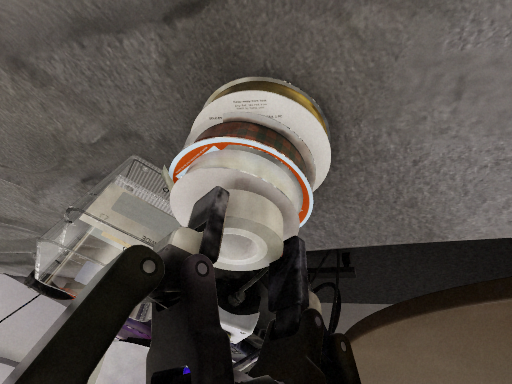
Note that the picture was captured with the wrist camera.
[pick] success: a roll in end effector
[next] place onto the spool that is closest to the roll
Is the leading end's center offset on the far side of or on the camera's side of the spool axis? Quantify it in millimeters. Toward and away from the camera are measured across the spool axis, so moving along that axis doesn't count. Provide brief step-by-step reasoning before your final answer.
Leading end at (237, 220), spool at (233, 218)
Gap along the axis ≈ 6.9 mm
Pushed straight on, it lands at (240, 211)
Its miss has a component of 8.8 px towards the camera
Scale that way ≈ 0.98 px/mm
Offset = 8.8 / 0.98 = 9.0 mm
Answer: camera's side, 9.0 mm
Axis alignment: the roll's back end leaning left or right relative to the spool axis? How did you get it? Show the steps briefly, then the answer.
Leading end at (237, 220)
10 mm back along its center line: (235, 234)
If it were straight, that would be at (233, 234)
The difference has a component of 2.4 px right
At about 1.79 px/mm, that's 2.4 / 1.79 = 1.3 mm
Its back end leans asin(1.3 / 10) = 7° that way, so its leading end points left
Answer: right
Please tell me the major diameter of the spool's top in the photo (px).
134 px
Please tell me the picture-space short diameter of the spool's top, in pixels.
79 px
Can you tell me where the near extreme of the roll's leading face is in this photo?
(247, 189)
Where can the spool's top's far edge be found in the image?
(223, 250)
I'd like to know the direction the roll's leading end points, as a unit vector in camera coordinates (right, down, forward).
[0.06, -0.73, 0.68]
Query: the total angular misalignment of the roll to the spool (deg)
8°
